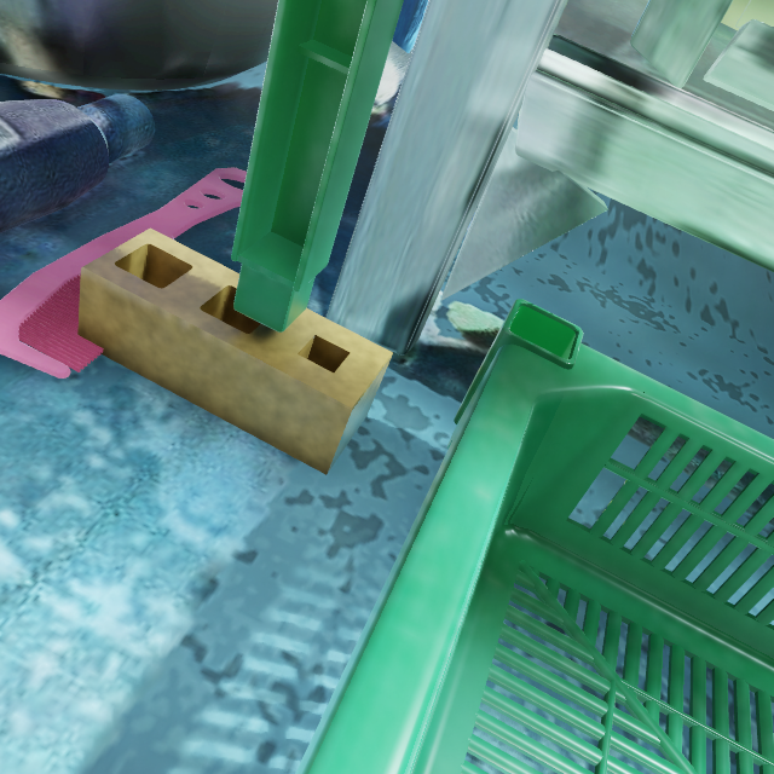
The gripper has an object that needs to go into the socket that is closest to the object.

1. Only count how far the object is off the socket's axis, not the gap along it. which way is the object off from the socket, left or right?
right
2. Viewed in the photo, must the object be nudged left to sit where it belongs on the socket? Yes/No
Yes
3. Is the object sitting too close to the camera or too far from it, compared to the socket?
Too close
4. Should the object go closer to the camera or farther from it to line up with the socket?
Farther
